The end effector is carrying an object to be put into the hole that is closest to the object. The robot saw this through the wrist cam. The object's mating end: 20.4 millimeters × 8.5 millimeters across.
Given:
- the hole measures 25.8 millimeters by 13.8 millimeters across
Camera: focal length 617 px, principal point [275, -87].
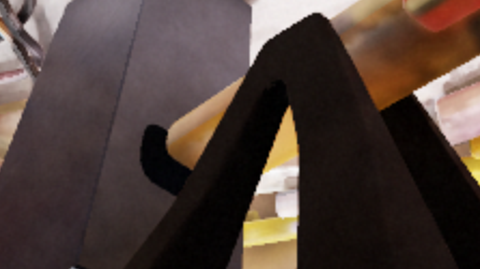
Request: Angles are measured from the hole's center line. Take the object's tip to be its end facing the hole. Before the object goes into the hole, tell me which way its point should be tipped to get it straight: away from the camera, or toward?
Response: Toward
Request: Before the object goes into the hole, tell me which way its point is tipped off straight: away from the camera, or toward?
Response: Away
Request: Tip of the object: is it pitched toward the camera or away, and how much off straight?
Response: Away, 4°
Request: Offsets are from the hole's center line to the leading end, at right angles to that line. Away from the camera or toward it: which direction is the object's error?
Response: Toward the camera.
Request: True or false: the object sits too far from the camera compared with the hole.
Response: False
